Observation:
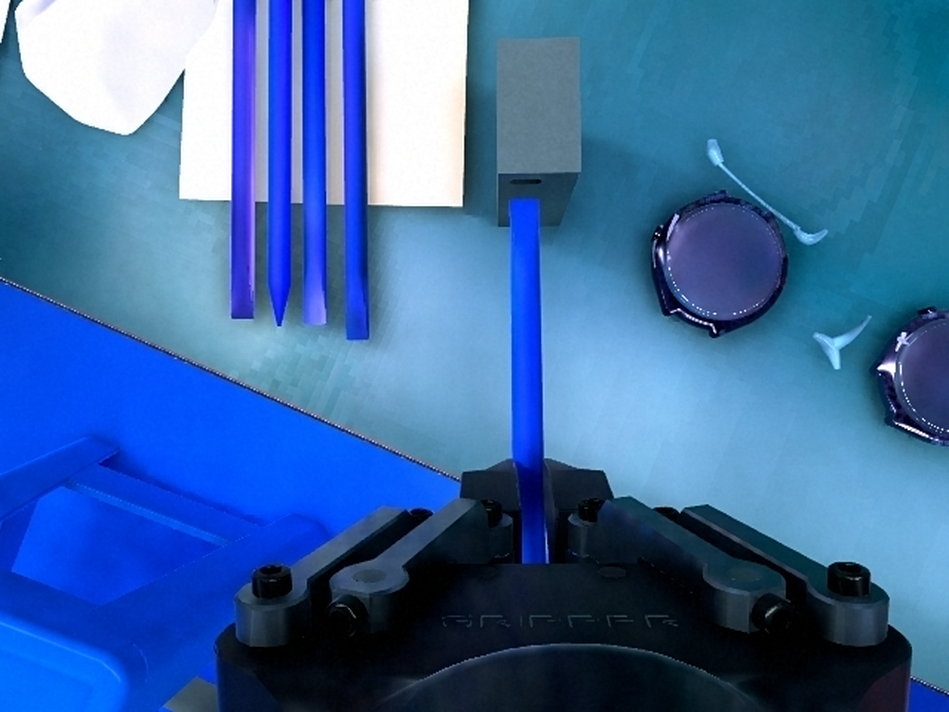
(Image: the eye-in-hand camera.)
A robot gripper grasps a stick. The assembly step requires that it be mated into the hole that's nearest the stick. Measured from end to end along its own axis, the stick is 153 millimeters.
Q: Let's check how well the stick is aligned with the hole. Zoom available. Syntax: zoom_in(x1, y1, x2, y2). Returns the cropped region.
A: zoom_in(450, 150, 600, 300)
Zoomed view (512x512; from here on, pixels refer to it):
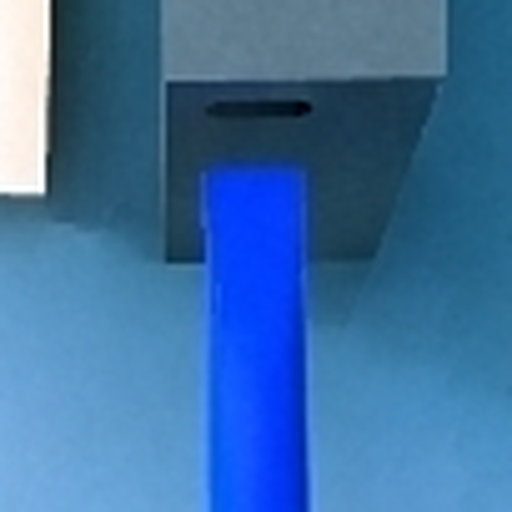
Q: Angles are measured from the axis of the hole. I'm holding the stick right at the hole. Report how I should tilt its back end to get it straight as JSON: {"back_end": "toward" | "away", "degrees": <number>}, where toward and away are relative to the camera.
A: {"back_end": "away", "degrees": 13}
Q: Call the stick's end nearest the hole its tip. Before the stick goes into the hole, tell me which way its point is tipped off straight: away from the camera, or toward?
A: Away
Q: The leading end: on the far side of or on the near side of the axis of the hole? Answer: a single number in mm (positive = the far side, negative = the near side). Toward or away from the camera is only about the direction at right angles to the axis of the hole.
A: -1.9
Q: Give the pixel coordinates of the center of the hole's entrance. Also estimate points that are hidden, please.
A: (258, 109)
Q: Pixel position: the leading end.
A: (254, 169)
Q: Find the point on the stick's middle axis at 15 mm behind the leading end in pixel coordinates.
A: (256, 336)
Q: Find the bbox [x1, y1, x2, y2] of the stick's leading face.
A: [204, 164, 303, 174]
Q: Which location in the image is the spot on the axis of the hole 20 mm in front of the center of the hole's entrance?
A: (260, 346)
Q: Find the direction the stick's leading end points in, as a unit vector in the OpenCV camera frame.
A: [0.00, -0.96, 0.27]
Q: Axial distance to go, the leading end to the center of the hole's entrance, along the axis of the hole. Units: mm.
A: 5.5 mm
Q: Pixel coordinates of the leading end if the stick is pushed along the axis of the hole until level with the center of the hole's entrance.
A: (253, 104)
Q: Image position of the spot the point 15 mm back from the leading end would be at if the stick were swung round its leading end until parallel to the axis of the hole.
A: (256, 348)
